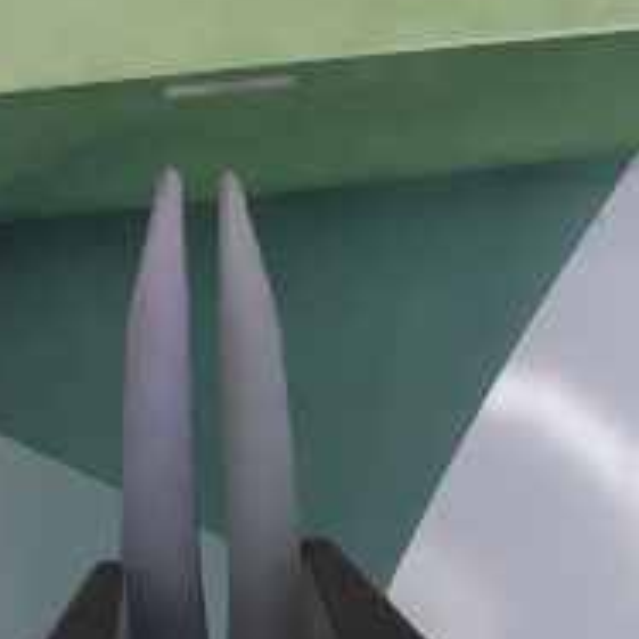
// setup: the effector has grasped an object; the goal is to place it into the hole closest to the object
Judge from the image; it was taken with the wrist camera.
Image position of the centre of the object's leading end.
(198, 165)
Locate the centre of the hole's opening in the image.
(231, 86)
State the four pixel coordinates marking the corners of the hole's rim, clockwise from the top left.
(165, 87), (299, 74), (294, 85), (166, 98)
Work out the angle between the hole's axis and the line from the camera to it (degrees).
77.6
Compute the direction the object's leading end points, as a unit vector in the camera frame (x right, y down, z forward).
[-0.03, -1.00, -0.08]
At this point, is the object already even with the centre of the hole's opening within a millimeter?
no
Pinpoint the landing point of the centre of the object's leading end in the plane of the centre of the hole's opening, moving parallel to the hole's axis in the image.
(189, 90)
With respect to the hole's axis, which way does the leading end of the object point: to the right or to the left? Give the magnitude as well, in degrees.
4.8° right
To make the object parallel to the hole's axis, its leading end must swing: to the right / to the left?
left
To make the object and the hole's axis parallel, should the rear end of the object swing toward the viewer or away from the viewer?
toward
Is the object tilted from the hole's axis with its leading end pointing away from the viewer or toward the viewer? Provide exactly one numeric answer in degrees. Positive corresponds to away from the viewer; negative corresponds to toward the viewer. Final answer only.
-16.0
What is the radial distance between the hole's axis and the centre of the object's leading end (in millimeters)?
3.9
